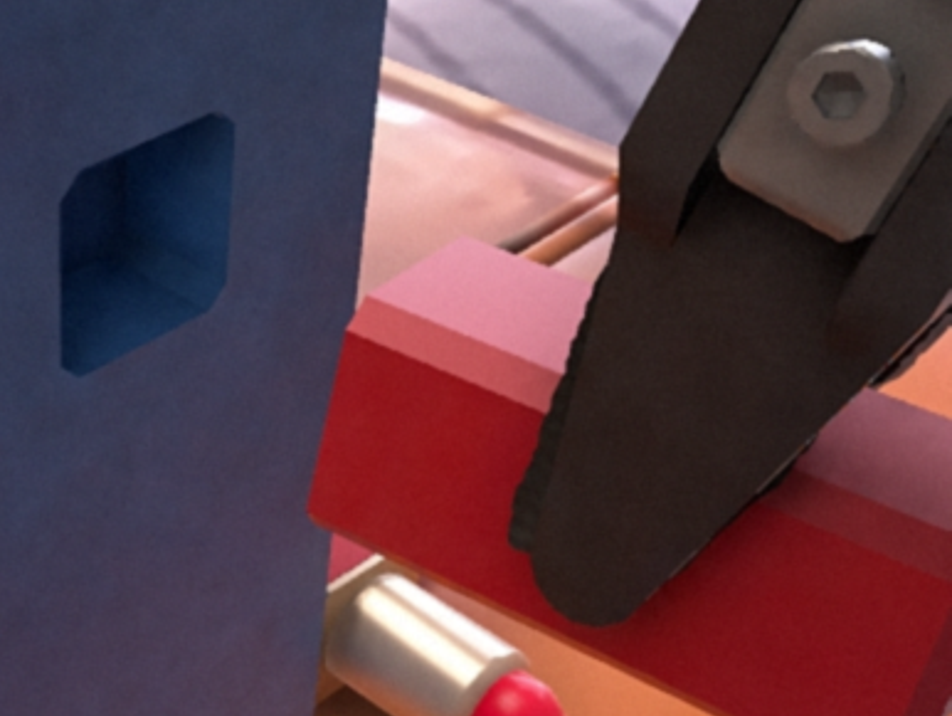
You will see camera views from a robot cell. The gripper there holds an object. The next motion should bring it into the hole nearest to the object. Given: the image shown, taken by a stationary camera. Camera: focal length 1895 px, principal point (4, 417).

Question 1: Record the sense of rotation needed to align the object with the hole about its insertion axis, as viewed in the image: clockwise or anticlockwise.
anticlockwise
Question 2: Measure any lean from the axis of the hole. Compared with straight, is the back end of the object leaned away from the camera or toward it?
Away from the camera
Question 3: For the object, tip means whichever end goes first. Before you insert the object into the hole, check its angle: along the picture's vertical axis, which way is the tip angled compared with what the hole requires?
Down
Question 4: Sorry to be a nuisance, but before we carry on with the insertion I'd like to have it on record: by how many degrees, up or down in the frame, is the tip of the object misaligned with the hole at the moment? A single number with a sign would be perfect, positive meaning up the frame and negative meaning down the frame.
-5°
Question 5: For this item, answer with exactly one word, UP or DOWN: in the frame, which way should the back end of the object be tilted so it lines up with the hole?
DOWN
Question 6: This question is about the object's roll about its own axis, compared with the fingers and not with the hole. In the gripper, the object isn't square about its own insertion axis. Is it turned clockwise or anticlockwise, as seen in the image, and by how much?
anticlockwise, 7°
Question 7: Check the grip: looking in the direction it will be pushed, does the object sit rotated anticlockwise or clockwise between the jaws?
It sits rotated anticlockwise between the jaws.
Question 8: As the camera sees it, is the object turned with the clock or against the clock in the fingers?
against
